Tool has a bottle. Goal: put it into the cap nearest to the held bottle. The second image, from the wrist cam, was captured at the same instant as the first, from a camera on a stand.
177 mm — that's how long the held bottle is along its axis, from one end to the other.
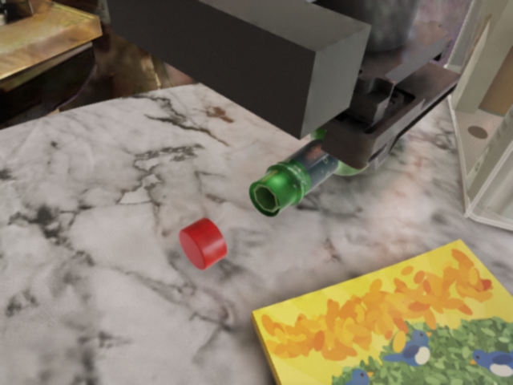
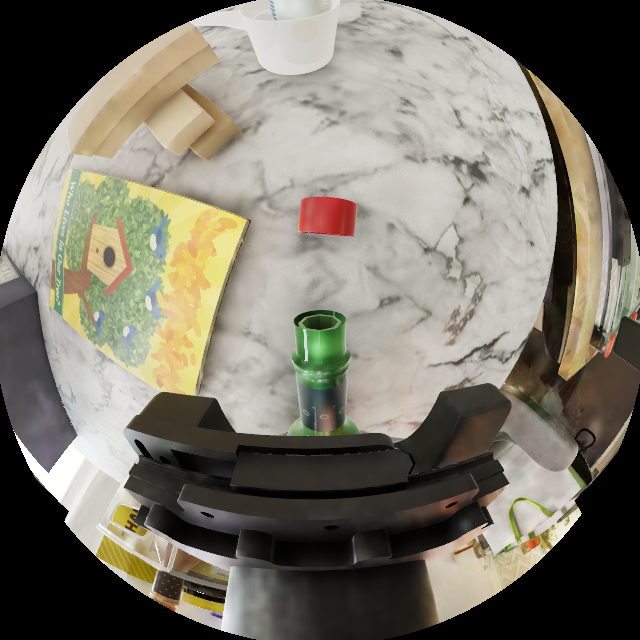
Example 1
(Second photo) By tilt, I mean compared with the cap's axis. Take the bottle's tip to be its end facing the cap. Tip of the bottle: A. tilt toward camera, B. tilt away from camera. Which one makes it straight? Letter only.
B
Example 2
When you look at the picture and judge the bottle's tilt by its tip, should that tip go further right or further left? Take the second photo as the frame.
The tip should go further right.
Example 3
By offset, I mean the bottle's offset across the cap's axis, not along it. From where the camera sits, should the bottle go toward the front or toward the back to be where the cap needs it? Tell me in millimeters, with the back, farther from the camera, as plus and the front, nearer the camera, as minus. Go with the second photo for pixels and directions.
+6 mm
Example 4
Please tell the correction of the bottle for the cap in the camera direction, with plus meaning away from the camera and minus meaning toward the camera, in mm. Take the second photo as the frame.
+6 mm
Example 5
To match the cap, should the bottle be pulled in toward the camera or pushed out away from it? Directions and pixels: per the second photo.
Pushed out
